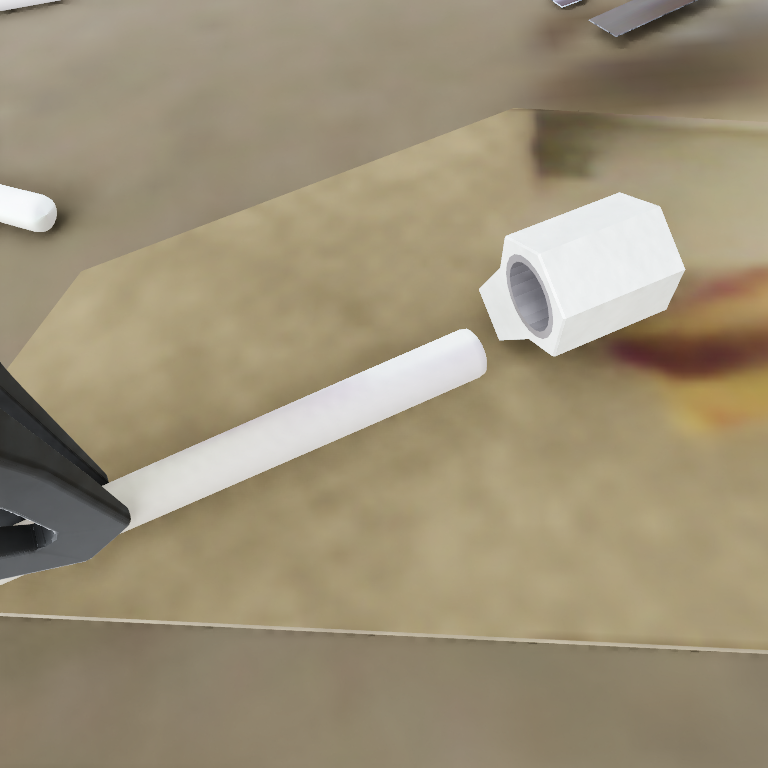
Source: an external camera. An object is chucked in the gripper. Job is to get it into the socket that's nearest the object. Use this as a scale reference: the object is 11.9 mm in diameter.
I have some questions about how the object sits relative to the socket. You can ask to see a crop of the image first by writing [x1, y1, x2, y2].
[300, 160, 660, 520]
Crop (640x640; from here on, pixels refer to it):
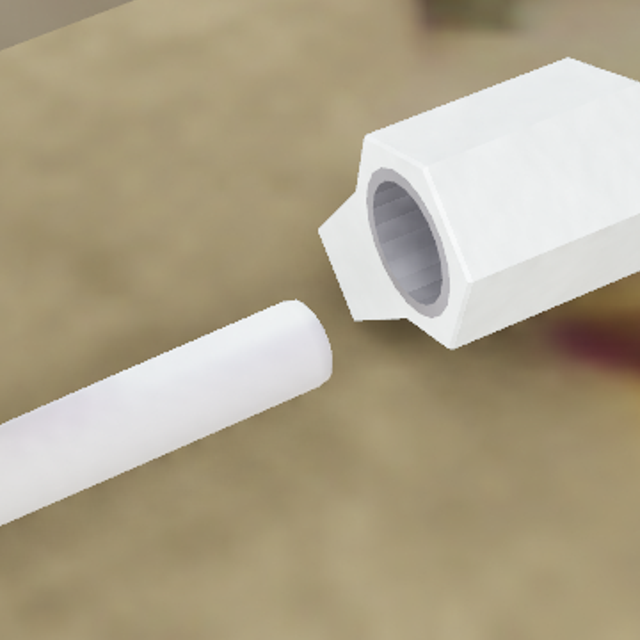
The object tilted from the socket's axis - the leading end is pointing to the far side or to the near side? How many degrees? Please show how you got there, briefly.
If it were straight, the object would be seen about 72° from end-on
It's seen about 72° from end-on
Its tail end leans 72 - 72 = 0°
Final answer: 0°
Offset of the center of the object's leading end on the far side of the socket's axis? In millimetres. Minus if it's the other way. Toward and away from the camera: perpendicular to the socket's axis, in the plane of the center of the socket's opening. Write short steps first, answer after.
Leading end at [316, 337], socket at [406, 243]
Gap along the axis ≈ 14.7 mm
Pushed straight in, it lands at [415, 296]
Its miss has a component of 11.0 px to the far side
Scale that way ≈ 3.05 px/mm
Offset = 11.0 / 3.05 = 3.6 mm
Final answer: 3.6
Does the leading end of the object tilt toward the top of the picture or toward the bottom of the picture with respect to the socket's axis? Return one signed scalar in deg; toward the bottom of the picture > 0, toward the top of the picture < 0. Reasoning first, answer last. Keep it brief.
Leading end at [316, 337]
30 mm back along its center line: [105, 429]
If it were straight, that would be at [103, 424]
The difference has a component of 5.0 px toward the bottom of the picture
At about 8.01 px/mm, that's 5.0 / 8.01 = 0.6 mm
Its tail end leans asin(0.6 / 30) = 1° that way, so its leading end points toward the top of the picture
Final answer: -1
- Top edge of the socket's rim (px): [381, 181]
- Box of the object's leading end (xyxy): [295, 297, 338, 377]
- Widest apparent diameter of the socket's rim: 132 px
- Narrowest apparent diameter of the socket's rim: 53 px
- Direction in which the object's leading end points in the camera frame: [0.90, -0.39, 0.18]
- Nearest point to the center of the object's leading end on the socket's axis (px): [304, 284]
